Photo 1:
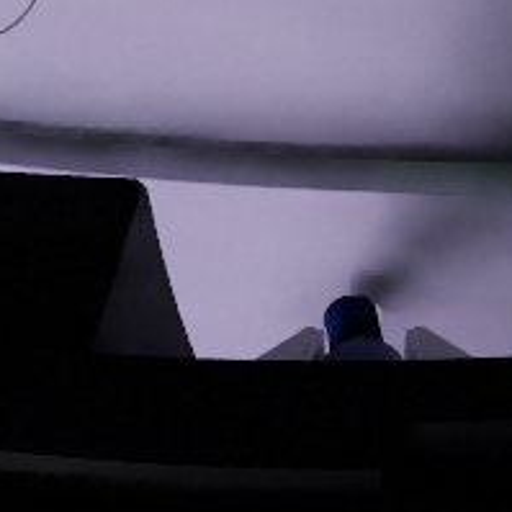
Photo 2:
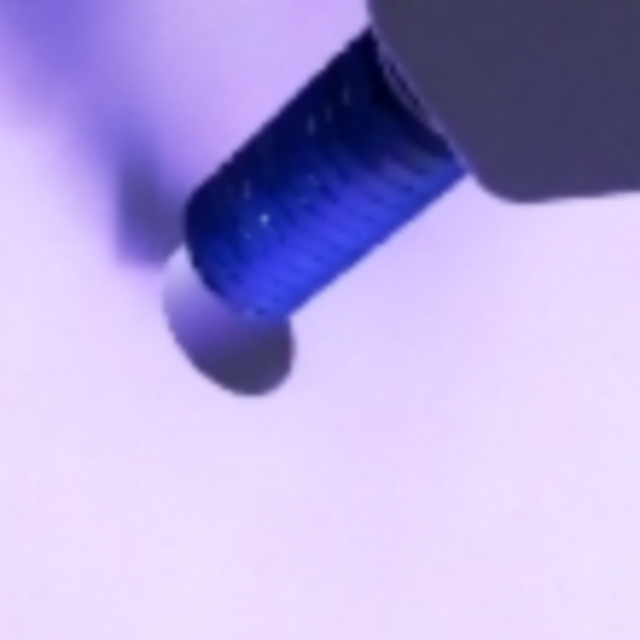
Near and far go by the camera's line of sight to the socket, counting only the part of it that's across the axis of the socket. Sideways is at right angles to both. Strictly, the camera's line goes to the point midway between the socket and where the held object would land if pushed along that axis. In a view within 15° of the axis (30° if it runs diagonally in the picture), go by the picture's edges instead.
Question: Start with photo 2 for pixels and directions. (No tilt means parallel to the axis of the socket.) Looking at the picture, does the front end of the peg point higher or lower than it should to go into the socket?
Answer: lower
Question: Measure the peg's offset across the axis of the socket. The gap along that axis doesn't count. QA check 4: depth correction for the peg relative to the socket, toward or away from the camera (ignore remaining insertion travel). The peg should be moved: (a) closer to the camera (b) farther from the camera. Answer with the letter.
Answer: b
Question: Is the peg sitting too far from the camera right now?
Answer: No
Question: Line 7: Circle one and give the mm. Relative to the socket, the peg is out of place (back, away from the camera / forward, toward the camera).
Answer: Forward, toward the camera, 2.3 mm
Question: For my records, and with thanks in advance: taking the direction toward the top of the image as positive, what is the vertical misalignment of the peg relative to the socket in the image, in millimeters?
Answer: +2.3 mm
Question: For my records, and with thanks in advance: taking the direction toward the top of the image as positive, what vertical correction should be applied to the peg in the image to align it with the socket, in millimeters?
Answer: -2.3 mm
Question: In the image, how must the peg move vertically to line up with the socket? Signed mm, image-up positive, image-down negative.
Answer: -2.3 mm
